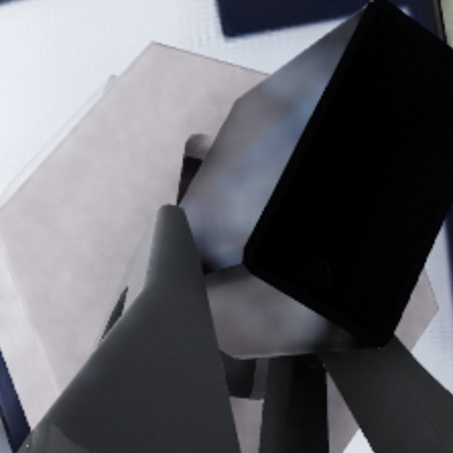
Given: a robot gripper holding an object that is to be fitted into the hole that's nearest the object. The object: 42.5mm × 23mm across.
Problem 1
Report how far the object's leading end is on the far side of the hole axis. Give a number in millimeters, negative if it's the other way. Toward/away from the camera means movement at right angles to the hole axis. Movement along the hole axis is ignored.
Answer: 3
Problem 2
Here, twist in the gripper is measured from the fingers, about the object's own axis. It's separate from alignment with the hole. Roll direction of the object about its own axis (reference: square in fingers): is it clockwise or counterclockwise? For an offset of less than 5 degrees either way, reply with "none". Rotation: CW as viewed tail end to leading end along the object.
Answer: Clockwise
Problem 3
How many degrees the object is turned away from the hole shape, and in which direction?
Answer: 19° clockwise
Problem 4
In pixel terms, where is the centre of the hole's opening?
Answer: (236, 267)
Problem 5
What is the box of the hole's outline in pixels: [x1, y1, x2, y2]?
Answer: [148, 129, 316, 404]
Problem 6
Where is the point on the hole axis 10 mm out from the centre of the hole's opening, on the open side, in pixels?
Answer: (257, 261)
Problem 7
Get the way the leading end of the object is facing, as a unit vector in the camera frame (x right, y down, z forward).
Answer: [-0.42, 0.12, 0.90]
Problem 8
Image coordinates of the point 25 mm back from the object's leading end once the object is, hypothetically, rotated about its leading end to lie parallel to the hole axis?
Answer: (299, 202)
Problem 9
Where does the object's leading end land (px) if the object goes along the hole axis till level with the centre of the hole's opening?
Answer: (237, 226)
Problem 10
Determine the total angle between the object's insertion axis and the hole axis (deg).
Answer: 0
